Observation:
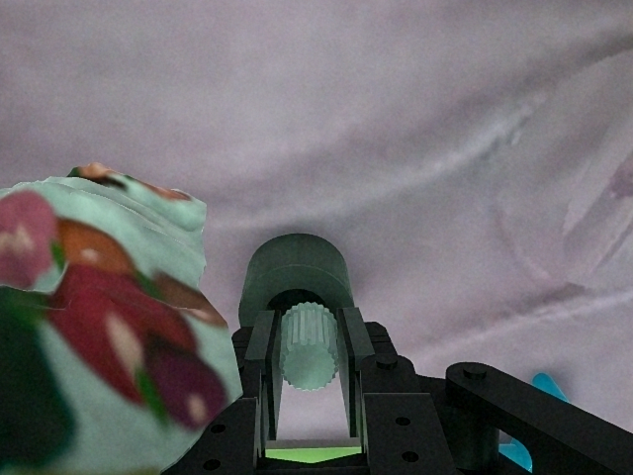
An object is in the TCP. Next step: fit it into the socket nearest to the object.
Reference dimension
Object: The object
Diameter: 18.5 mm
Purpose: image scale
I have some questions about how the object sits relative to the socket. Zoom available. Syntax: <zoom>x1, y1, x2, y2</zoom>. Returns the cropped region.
<zoom>230, 250, 380, 400</zoom>
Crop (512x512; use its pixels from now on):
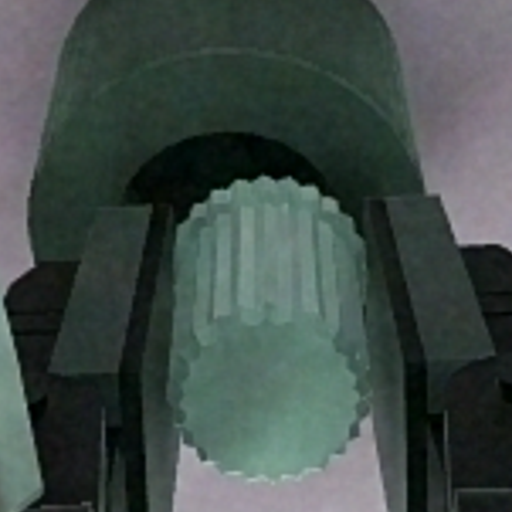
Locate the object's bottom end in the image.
(267, 267)
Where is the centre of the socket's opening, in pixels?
(228, 229)
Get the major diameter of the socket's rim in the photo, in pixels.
226 px
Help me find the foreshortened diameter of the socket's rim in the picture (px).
190 px
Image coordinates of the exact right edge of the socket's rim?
(341, 228)
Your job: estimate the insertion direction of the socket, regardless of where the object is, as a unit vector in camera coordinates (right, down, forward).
[-0.03, -0.41, 0.91]
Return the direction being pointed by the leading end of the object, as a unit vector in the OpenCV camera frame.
[-0.02, -0.28, 0.96]
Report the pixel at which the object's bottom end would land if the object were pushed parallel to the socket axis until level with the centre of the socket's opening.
(266, 229)
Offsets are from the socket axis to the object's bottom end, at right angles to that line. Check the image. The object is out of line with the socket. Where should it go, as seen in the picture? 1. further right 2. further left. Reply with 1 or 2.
2
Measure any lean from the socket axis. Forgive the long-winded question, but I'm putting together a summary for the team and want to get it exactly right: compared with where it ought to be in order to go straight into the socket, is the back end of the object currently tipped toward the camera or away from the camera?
Toward
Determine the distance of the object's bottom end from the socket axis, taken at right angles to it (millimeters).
3.7 mm
